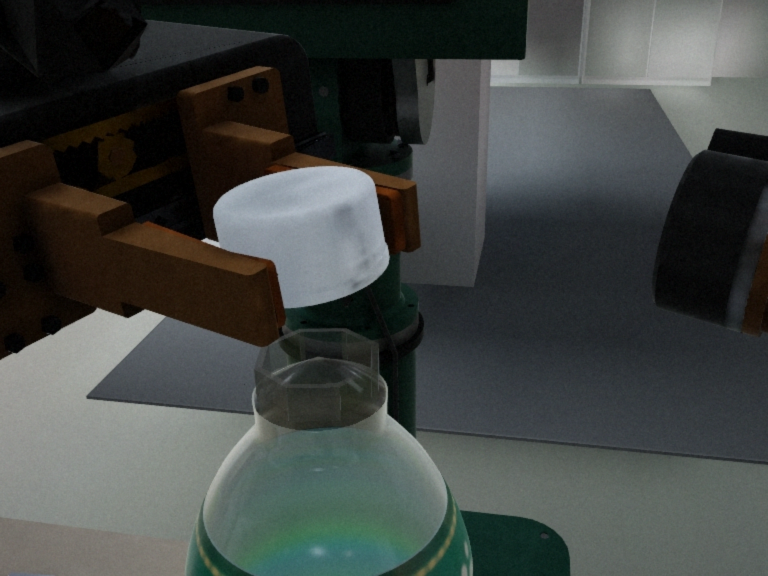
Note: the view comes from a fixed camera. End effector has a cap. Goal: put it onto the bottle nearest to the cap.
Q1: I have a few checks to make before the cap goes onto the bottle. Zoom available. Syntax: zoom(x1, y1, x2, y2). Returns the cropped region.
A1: zoom(200, 160, 500, 460)
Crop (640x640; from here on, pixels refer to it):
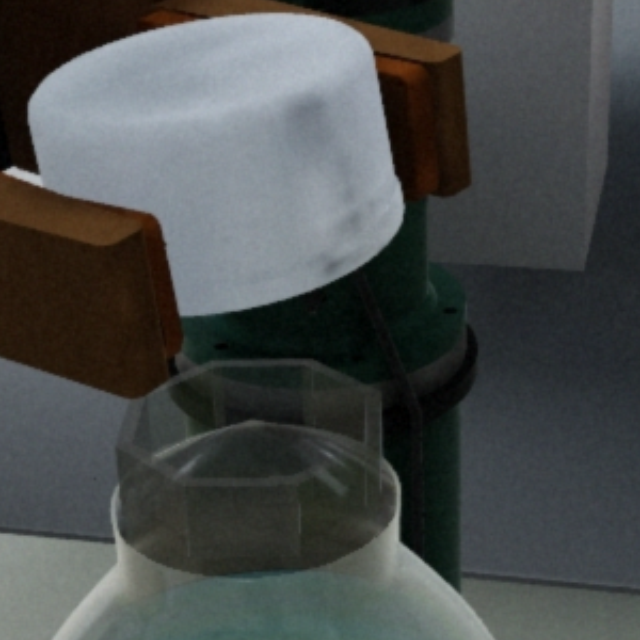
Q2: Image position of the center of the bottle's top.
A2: (252, 417)
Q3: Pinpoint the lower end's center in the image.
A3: (232, 237)
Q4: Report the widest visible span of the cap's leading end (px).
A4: 351
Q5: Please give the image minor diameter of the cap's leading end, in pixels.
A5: 138
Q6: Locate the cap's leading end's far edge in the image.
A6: (229, 174)
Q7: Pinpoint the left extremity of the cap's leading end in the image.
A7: (59, 267)
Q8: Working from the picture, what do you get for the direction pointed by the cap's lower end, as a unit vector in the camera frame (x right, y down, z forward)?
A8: [0.14, 0.89, 0.43]
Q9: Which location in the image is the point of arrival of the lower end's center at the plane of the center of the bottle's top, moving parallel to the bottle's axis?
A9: (243, 411)
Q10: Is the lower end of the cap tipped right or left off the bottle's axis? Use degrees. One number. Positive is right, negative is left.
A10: 7
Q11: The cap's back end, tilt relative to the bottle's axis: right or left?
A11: left
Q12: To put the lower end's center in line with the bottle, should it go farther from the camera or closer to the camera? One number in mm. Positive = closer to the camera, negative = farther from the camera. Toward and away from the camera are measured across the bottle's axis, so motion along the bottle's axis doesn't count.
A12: 1.4
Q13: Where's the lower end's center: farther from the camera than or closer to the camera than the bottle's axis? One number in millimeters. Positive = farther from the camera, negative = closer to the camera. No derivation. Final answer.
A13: 1.4
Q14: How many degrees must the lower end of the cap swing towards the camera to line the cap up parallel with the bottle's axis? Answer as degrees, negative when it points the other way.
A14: 1
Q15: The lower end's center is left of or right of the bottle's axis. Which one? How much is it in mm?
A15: 0.8 mm left
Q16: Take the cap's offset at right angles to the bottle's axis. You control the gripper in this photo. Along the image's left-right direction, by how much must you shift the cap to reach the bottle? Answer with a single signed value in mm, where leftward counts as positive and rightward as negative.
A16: -0.8 mm
